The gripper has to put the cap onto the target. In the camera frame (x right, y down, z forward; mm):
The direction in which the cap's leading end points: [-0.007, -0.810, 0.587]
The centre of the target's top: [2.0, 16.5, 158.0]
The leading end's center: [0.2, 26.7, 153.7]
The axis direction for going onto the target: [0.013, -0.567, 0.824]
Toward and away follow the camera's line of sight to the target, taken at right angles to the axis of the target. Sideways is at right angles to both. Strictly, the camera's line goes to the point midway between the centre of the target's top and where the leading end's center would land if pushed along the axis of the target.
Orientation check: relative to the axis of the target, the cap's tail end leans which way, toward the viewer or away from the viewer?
Away
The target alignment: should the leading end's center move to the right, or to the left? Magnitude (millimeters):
Right, 2 mm
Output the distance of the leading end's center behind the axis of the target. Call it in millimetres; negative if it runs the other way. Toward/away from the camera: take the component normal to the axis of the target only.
6
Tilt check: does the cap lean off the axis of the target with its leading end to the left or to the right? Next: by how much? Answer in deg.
Left, 1 degree
